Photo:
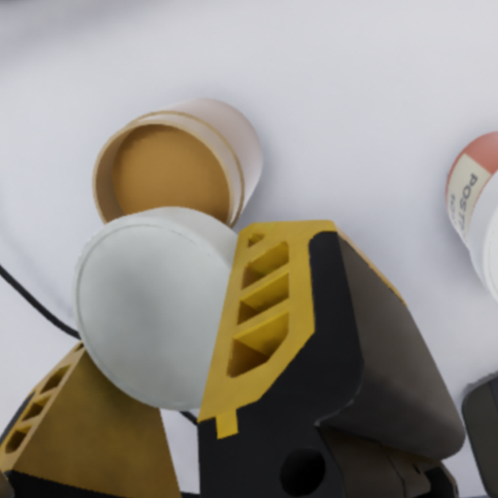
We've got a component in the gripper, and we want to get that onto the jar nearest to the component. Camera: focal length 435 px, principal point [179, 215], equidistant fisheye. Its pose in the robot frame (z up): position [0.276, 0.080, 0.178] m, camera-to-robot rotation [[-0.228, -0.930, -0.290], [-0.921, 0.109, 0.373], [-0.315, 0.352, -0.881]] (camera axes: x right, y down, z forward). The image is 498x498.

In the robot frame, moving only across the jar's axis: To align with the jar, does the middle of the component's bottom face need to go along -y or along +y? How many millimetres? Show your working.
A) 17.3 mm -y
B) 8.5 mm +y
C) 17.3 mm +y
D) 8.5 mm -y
Move right ≈ -14.3 mm, along [-0.24, -0.97, 0.00]
Move toward the bottom of the picture ≈ -22.5 mm, along [-0.97, 0.24, 0.00]
y: -14.3 × -0.97 + -22.5 × 0.24 = 8.5 mm
Final answer: B
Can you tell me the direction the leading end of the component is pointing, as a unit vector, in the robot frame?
[-0.22, -0.11, -0.97]
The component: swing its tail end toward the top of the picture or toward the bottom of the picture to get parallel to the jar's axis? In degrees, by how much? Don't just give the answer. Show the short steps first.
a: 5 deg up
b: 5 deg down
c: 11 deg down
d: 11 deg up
Leading end at [178, 302]
10 mm back along its center line: [160, 314]
If it were straight, that would be at [166, 321]
The difference has a component of 5.8 px toward the top of the picture
At about 3.08 px/mm, that's 5.8 / 3.08 = 1.9 mm
Its tail end leans asin(1.9 / 10) = 11° that way, so its leading end points toward the bottom of the picture
Final answer: c
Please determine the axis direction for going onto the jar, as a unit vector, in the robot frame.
[0.00, 0.00, -1.00]
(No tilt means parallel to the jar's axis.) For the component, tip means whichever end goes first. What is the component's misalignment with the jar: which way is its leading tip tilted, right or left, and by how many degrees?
Right, 10 degrees
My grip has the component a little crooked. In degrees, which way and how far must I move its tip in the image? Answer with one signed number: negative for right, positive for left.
10°
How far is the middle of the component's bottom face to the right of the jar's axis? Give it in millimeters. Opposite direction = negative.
14.3
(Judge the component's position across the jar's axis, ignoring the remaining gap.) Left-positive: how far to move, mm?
14.3 mm
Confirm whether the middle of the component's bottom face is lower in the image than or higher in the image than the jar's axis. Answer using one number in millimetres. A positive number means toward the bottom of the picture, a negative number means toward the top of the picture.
22.5
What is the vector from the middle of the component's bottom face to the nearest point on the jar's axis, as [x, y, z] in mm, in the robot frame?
[25.3, 8.5, 0.0]
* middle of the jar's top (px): [159, 195]
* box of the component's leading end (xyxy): [101, 206, 271, 387]
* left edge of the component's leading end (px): [101, 281]
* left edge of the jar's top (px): [91, 188]
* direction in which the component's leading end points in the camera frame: [0.46, -0.15, 0.88]
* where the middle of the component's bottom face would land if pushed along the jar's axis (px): [201, 265]
